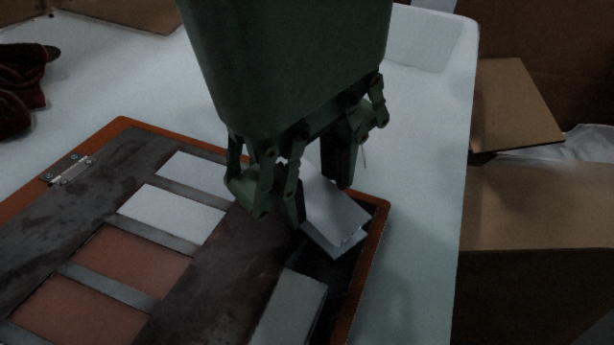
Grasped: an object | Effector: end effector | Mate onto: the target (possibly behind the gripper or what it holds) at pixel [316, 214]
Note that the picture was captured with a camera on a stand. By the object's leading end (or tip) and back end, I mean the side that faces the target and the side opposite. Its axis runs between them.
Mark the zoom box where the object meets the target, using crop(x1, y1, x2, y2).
crop(240, 140, 410, 310)
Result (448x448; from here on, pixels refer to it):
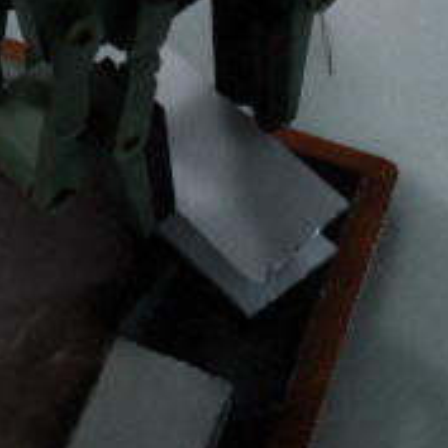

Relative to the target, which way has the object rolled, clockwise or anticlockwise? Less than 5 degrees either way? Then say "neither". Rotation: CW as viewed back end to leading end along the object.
neither

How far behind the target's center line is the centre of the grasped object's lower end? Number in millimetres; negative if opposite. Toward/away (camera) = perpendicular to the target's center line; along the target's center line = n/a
-0.6

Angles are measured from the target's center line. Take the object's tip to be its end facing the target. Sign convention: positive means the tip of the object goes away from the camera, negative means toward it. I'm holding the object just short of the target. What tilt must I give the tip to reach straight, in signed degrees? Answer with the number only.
-12

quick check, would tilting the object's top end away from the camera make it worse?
no

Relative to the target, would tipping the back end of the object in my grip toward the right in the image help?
Yes

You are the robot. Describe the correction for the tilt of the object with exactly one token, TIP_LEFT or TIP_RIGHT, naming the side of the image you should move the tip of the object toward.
TIP_LEFT

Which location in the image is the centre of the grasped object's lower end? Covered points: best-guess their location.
(206, 158)

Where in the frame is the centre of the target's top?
(202, 197)

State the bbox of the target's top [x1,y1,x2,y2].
[74, 100, 339, 315]

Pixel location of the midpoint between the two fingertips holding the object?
(196, 149)

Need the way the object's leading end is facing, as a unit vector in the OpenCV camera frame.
[0.07, 0.59, 0.81]

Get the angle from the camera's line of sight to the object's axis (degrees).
32 degrees

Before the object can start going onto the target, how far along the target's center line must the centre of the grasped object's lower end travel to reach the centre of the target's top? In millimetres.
17.5 mm

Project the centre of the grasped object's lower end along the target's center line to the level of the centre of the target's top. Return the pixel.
(201, 199)
